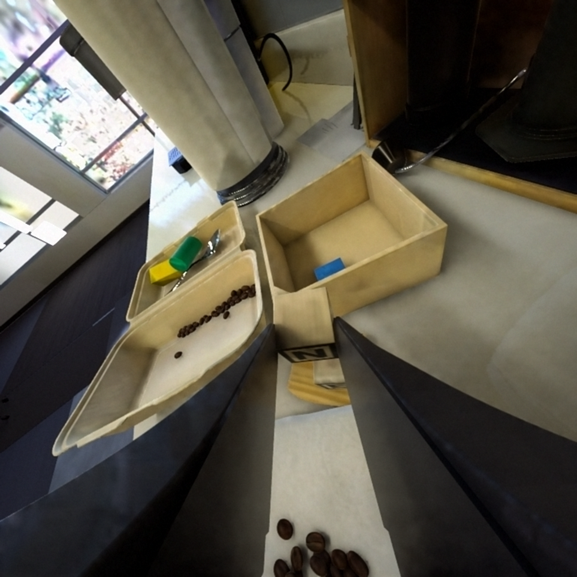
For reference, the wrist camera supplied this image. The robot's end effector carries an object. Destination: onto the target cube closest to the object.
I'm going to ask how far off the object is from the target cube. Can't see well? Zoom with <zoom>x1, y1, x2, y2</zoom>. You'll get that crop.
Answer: <zoom>230, 270, 370, 410</zoom>
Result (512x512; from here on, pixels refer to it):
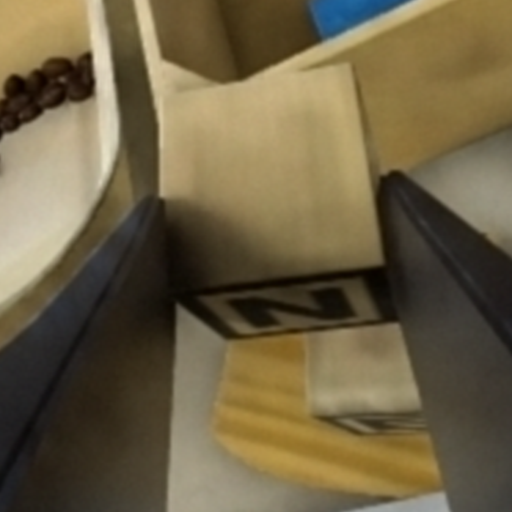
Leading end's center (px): (303, 242)
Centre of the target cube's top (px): (373, 332)
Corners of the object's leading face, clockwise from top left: (216, 174), (377, 149), (406, 323), (224, 342)
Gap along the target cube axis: 33.2 mm
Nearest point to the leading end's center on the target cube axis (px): (313, 288)
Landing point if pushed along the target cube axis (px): (363, 292)
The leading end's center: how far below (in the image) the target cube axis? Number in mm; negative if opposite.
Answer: -7.9
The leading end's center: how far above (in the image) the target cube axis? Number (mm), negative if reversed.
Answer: +7.9
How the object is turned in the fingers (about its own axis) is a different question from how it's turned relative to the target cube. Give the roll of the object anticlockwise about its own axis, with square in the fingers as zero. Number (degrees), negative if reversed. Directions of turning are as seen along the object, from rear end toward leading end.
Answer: -1
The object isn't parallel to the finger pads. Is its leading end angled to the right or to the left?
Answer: Right
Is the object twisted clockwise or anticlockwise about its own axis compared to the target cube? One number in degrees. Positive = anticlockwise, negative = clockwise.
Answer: +3
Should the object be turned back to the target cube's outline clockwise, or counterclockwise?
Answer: clockwise
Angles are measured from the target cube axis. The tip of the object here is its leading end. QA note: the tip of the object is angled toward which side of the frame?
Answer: Left
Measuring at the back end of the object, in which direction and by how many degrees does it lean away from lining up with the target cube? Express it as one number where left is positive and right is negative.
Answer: -11°
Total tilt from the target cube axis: 11°
